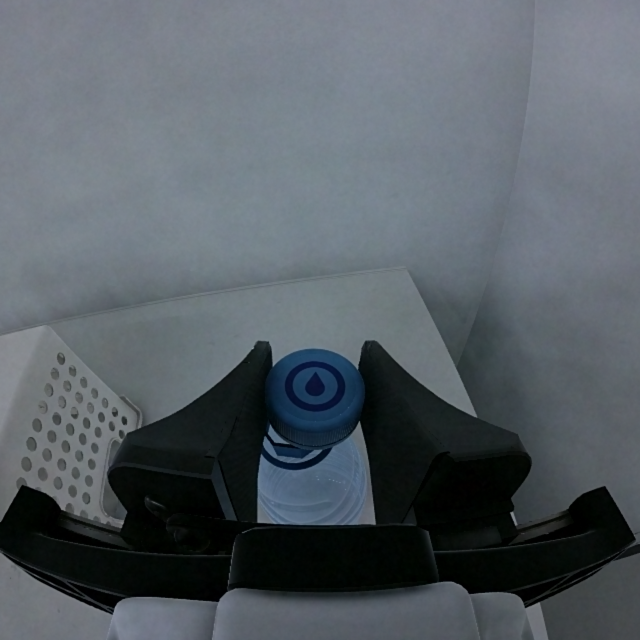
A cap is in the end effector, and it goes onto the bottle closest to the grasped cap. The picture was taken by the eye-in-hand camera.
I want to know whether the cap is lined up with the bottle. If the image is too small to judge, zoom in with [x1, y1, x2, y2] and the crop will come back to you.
[200, 280, 420, 500]
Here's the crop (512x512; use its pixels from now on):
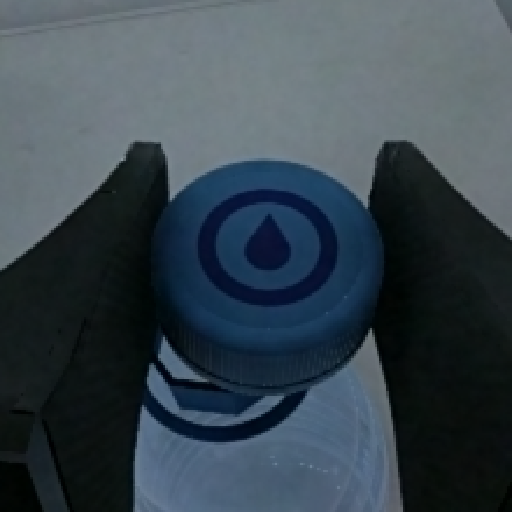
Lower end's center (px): (264, 295)
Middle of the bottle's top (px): (212, 322)
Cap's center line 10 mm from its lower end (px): (267, 258)
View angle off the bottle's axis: 29°
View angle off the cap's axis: 30°
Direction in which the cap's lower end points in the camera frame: [-0.04, 0.70, 0.71]
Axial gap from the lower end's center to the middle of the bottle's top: 13.5 mm
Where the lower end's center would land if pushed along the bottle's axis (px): (271, 337)

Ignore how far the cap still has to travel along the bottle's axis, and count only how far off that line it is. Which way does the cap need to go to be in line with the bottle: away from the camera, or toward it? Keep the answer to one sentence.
It needs to go away from the camera.

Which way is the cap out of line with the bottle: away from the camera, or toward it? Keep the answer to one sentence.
It is out of line toward the camera.
